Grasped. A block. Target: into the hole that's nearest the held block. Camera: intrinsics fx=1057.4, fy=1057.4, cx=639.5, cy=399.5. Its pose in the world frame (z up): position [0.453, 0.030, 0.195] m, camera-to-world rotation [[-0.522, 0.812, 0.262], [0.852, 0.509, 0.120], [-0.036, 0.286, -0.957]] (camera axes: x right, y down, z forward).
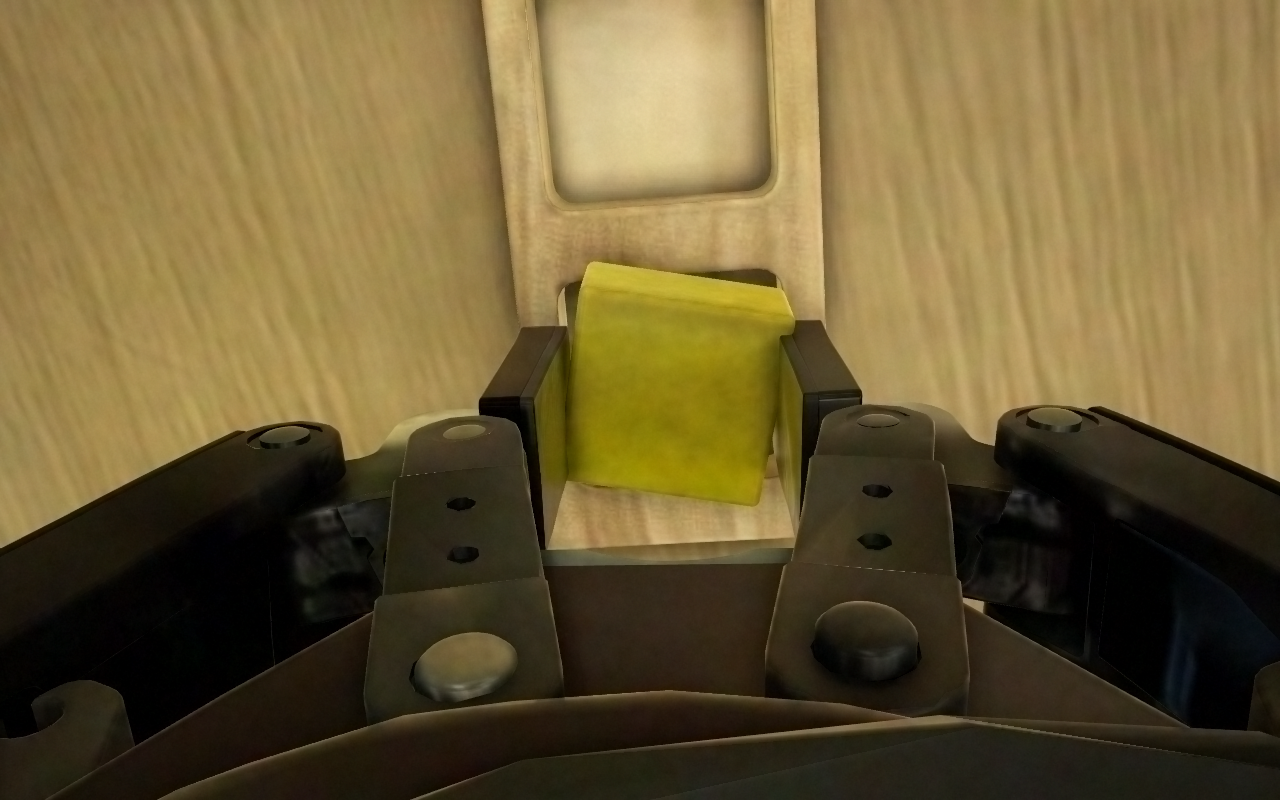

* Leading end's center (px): (672, 365)
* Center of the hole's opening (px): (676, 381)
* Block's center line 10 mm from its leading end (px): (672, 385)
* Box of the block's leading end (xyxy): [565, 258, 785, 464]
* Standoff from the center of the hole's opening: 16 mm
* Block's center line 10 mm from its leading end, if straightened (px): (672, 381)
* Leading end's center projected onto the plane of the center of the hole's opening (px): (673, 342)

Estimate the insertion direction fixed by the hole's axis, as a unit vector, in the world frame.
[0.00, 0.00, -1.00]

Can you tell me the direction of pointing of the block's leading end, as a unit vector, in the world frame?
[-0.05, -0.04, -1.00]

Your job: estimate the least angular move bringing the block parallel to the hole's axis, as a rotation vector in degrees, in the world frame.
[2, -3, 0]

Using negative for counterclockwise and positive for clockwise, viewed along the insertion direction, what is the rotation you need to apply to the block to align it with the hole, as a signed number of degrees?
-12°

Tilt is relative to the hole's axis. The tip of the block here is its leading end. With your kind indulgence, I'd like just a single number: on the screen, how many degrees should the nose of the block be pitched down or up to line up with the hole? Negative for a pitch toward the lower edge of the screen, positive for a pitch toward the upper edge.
-4°

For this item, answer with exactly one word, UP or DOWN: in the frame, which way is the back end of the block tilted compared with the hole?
DOWN

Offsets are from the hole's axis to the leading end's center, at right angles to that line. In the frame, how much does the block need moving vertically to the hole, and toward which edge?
7 mm, toward the bottom edge

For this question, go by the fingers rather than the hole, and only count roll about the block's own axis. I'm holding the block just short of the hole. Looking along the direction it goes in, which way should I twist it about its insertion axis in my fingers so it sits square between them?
Counterclockwise

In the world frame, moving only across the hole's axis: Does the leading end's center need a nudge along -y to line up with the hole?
No
